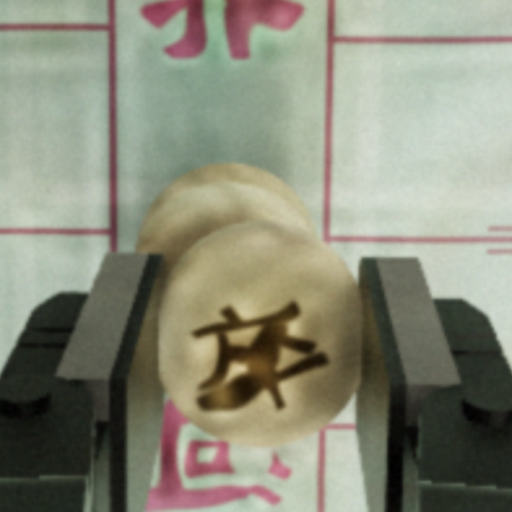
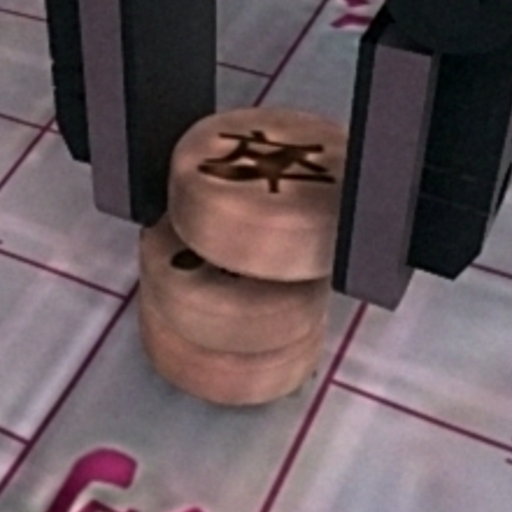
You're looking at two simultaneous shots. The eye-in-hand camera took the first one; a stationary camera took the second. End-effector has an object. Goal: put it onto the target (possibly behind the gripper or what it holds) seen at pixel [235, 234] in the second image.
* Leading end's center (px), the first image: (261, 320)
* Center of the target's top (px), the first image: (225, 299)
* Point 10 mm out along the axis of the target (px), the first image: (223, 334)
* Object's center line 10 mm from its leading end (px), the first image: (260, 343)
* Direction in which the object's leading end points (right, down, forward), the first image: [0.00, -0.04, 1.00]
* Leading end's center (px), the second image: (269, 221)
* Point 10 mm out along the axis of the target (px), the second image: (237, 178)
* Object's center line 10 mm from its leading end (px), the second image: (276, 155)
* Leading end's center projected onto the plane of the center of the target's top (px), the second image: (267, 247)
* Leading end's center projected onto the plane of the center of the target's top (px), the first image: (261, 303)
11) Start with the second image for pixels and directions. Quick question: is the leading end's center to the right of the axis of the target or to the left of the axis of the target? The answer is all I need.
Right
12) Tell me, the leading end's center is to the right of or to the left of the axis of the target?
Right
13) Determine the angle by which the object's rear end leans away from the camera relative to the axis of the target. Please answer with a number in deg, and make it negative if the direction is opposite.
9
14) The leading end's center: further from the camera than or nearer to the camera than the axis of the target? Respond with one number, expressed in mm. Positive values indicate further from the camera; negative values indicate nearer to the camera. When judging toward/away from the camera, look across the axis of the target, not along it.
-2.0
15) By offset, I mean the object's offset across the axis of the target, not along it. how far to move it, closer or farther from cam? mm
farther, 2.0 mm
